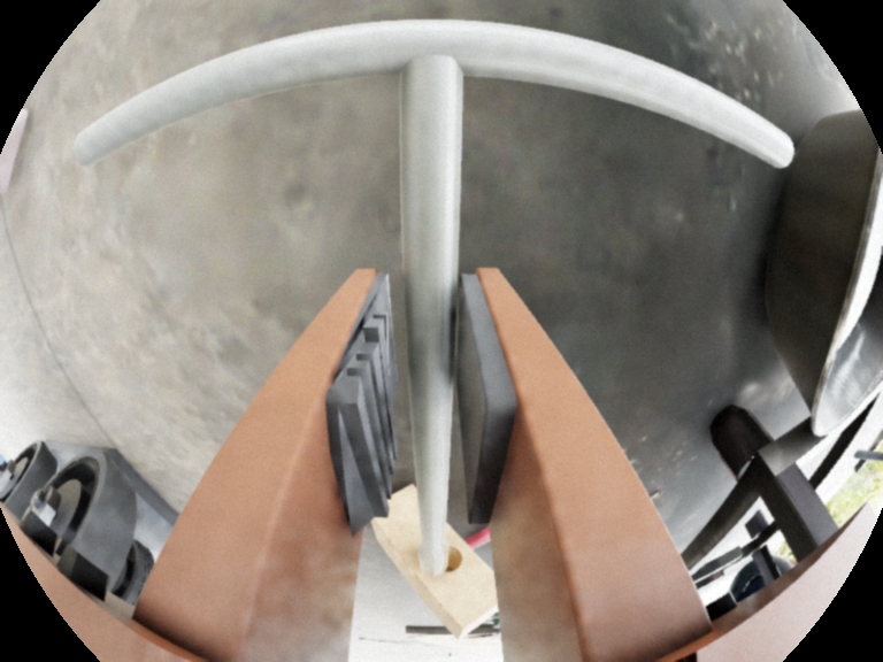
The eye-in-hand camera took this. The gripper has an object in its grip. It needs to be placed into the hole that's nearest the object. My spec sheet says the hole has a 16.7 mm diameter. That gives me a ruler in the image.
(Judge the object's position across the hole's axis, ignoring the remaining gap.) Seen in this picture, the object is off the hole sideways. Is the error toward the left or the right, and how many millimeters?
Toward the left, 6.8 mm
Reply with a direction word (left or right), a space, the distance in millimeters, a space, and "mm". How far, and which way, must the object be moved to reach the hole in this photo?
right 6.8 mm
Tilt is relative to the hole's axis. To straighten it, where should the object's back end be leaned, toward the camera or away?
It should be leaned away from the camera.
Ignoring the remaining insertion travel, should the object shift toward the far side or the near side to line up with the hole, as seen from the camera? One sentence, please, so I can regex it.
It should shift toward the far side.
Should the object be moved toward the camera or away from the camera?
away from the camera
